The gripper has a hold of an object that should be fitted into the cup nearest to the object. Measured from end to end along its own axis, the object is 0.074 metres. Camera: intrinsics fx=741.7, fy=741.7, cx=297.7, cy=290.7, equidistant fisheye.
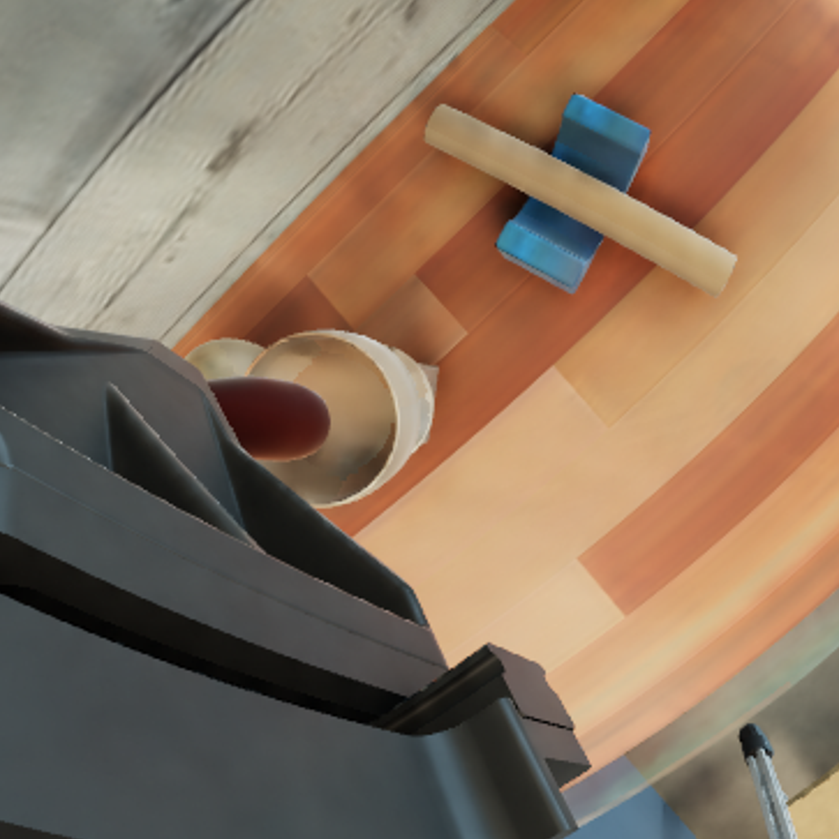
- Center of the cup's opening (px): (312, 420)
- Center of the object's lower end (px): (300, 422)
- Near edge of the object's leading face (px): (331, 414)
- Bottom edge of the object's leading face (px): (306, 457)
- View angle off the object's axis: 29°
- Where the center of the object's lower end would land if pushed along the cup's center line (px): (320, 418)
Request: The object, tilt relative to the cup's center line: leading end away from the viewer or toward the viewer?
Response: Toward
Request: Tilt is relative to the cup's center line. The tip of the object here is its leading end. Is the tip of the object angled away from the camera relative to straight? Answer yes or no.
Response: no
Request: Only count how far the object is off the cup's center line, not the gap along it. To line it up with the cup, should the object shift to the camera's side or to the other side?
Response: the other side
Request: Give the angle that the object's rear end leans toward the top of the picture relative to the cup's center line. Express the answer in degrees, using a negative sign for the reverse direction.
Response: 9
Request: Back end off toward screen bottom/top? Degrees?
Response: Toward screen top, 9°
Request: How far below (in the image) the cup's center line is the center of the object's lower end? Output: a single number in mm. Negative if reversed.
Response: -0.2
